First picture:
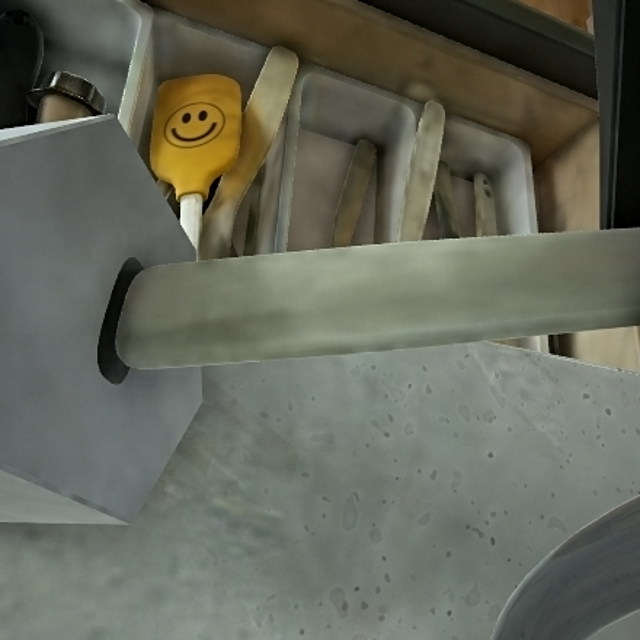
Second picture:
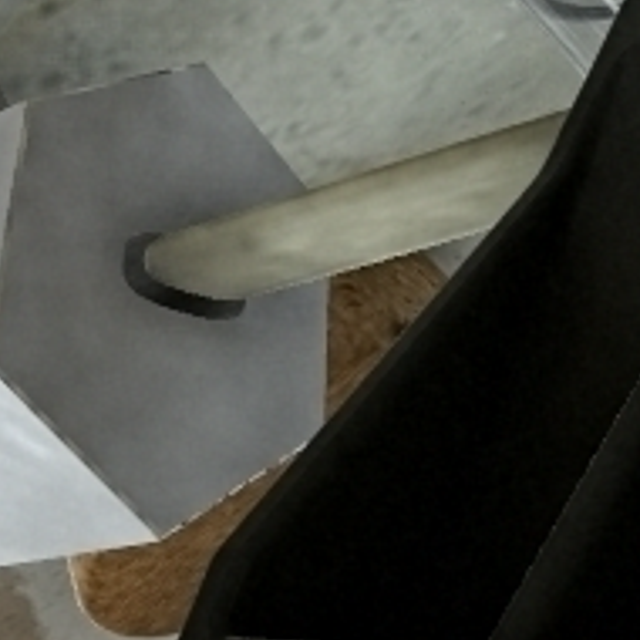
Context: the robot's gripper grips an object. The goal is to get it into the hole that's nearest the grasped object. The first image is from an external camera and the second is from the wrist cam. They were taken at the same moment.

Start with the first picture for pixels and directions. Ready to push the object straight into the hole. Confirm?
Yes. It's lined up and straight, so push it straight in.
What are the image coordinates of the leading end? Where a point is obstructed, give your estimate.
(128, 317)
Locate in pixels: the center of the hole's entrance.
(125, 318)
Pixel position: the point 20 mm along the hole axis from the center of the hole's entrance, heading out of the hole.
(249, 311)
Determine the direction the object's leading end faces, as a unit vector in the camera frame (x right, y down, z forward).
[-0.98, 0.07, 0.18]
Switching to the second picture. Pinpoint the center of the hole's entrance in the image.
(187, 277)
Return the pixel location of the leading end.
(187, 274)
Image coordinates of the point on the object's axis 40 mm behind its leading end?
(419, 203)
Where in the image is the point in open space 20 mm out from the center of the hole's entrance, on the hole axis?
(298, 243)
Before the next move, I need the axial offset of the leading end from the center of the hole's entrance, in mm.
0 mm
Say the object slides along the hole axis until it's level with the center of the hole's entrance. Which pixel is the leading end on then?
(185, 274)
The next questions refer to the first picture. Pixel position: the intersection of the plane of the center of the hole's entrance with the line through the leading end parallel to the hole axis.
(126, 317)
